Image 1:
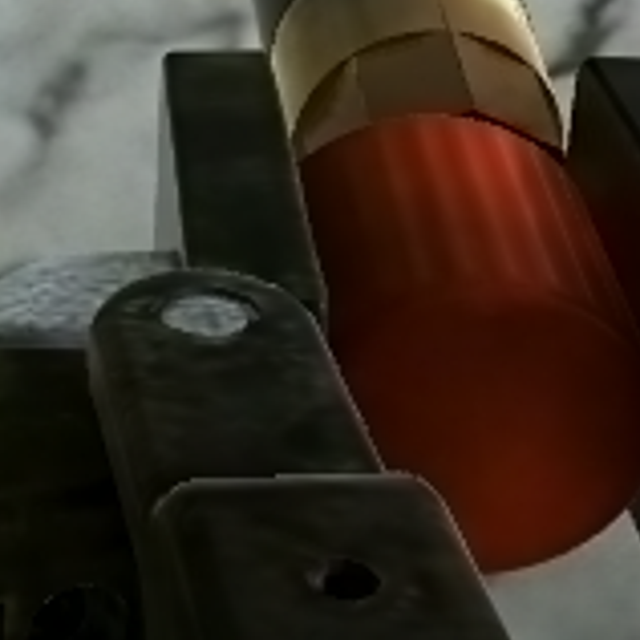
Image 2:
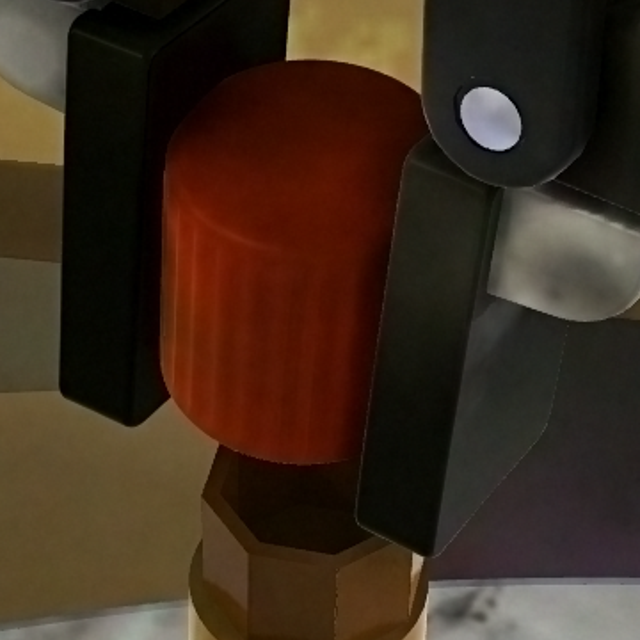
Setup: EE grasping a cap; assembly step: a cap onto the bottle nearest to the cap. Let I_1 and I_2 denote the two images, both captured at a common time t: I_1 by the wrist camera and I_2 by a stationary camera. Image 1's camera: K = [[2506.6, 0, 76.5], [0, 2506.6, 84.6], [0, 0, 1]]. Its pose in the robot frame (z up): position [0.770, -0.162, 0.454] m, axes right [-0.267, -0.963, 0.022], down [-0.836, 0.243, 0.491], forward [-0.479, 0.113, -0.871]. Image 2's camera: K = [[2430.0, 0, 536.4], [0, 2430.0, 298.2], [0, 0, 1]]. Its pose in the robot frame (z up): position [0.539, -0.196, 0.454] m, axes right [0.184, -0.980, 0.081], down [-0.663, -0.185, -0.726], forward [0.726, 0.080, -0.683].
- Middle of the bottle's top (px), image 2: [316, 480]
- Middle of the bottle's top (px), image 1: [450, 225]
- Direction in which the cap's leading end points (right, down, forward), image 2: [-0.08, 0.69, 0.72]
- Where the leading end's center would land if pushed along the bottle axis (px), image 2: [299, 435]
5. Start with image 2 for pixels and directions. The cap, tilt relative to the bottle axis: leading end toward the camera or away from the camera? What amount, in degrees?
3 degrees away
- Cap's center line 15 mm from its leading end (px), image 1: [459, 399]
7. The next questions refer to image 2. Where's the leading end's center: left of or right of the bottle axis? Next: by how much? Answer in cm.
0.15 cm left
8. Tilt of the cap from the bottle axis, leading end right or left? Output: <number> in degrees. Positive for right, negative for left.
0
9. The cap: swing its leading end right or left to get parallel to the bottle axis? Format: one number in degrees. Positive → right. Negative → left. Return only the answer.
0
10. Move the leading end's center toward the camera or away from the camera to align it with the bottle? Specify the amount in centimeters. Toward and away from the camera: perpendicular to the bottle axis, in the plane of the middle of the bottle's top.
0.50 cm toward
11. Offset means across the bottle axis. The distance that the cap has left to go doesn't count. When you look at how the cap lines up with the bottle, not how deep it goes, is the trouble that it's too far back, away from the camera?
Yes
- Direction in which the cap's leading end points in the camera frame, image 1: [-0.04, -0.53, 0.85]
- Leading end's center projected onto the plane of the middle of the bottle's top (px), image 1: [401, 181]
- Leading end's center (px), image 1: [420, 256]
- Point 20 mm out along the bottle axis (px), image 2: [321, 304]
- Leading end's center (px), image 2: [301, 355]
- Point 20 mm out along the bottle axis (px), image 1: [498, 396]
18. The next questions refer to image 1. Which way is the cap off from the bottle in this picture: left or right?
left
